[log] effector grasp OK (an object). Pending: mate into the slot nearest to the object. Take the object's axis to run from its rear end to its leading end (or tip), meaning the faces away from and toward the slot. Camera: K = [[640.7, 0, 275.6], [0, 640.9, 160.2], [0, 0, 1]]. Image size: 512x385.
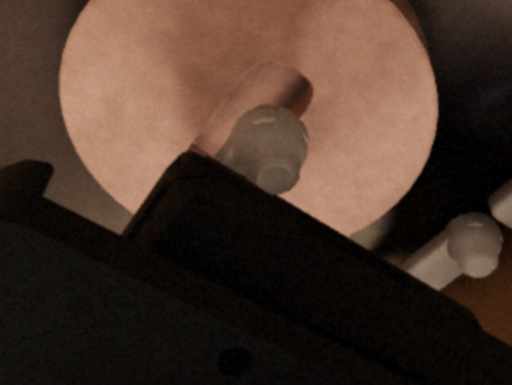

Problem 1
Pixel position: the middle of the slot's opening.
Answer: (246, 126)
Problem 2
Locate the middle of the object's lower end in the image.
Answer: (238, 167)
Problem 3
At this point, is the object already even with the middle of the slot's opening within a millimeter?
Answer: no
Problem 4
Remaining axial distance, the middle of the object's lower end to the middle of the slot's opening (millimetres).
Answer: 19 mm
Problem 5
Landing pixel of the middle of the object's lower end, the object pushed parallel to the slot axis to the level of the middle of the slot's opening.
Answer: (245, 126)
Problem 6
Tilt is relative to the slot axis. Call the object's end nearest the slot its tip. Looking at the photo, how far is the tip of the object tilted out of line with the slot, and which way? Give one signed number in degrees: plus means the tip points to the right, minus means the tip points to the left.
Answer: -10°
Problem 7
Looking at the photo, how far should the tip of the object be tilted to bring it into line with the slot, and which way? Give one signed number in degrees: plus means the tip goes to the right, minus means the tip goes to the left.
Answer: 10°
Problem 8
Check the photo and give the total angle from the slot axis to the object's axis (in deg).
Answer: 10
